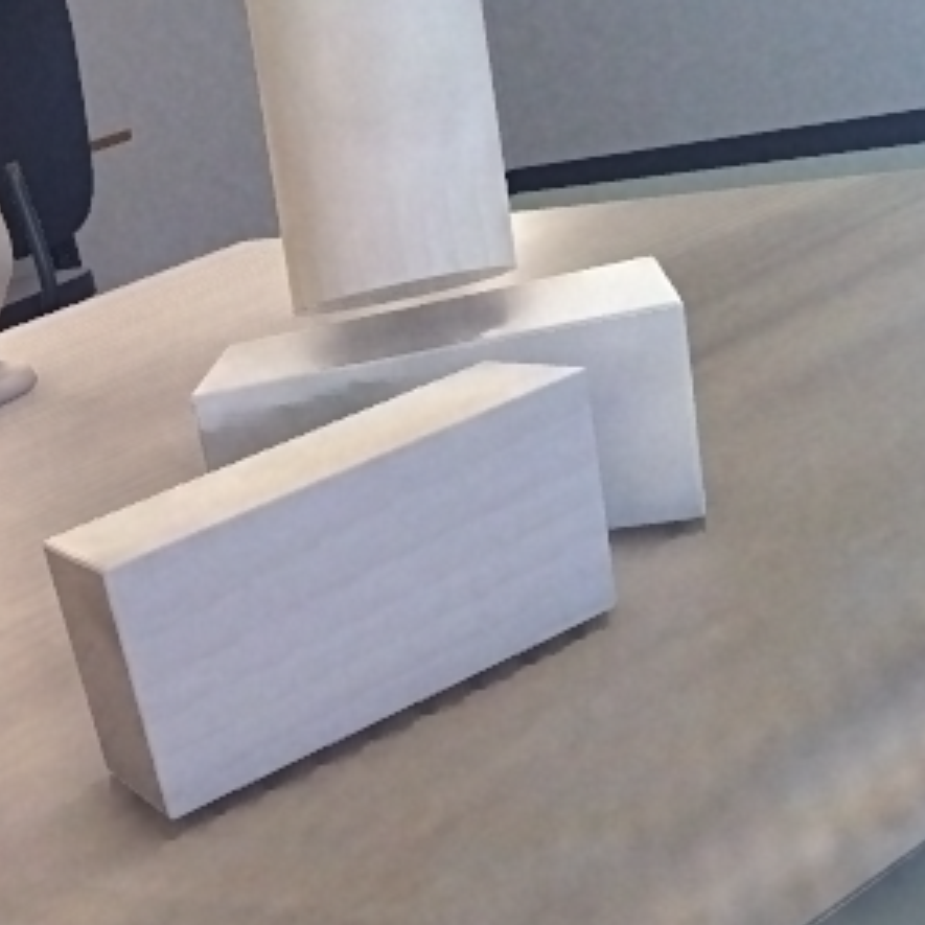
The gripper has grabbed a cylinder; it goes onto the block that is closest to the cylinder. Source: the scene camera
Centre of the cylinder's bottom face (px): (401,292)
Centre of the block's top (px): (419,325)
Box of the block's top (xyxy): [187, 253, 684, 395]
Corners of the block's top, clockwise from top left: (225,344), (656,253), (684,298), (187,395)
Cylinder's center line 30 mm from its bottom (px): (369,78)
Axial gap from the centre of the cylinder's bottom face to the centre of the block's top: 5.2 mm
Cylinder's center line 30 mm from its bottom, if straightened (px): (363,74)
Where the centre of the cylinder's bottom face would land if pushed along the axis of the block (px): (408,327)

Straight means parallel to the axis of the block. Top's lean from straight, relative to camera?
15.4° away from the camera.

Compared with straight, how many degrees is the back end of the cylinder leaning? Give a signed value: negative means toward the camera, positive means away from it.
+15.4°

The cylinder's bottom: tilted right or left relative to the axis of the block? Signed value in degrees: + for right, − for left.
-1.4

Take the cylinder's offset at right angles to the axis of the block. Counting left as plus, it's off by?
1.6 mm

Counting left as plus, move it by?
-1.6 mm
